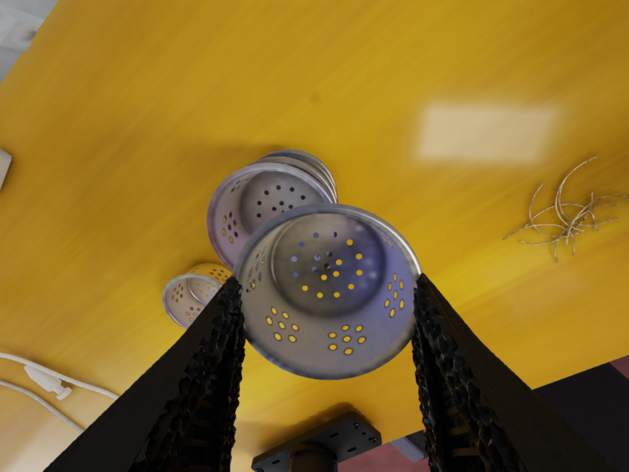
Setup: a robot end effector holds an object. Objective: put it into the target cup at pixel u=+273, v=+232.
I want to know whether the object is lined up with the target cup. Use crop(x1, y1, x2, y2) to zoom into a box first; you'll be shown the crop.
crop(140, 102, 510, 472)
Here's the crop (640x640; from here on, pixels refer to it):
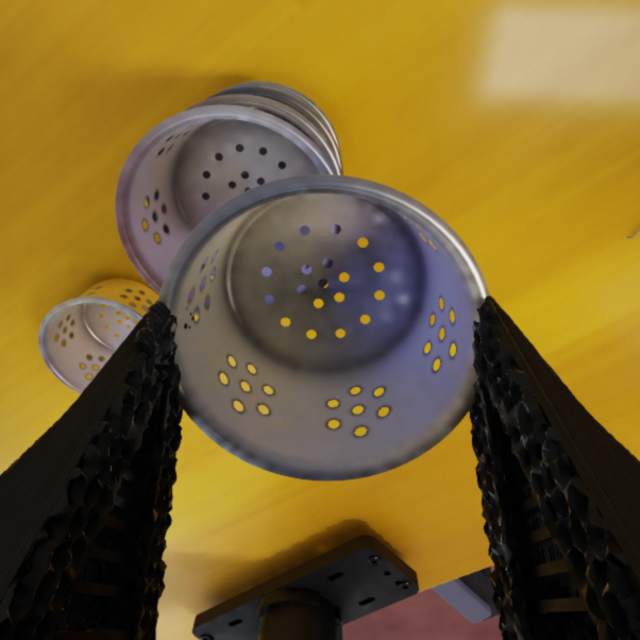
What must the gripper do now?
Swing the object's rear end 2° right and 8° farther from the camera, pivoting on its leading end. Shift the object 31.4 mm left and 4.7 mm closer to the camera. Then push it straight in.
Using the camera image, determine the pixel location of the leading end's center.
(323, 282)
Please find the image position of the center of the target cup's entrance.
(230, 225)
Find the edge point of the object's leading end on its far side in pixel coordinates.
(299, 367)
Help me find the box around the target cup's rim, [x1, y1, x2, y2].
[126, 117, 337, 315]
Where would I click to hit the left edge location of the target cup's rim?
(124, 200)
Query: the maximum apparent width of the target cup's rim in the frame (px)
217
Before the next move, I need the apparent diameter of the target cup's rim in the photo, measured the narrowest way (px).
194
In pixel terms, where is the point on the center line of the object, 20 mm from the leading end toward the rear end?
(322, 312)
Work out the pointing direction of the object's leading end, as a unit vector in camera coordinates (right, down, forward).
[0.05, -0.26, 0.96]
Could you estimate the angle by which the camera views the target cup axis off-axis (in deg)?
26
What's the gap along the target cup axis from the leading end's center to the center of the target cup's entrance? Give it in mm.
13.6 mm
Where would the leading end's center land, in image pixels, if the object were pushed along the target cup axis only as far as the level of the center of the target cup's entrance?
(323, 261)
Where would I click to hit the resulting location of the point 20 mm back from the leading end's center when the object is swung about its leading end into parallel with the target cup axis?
(322, 322)
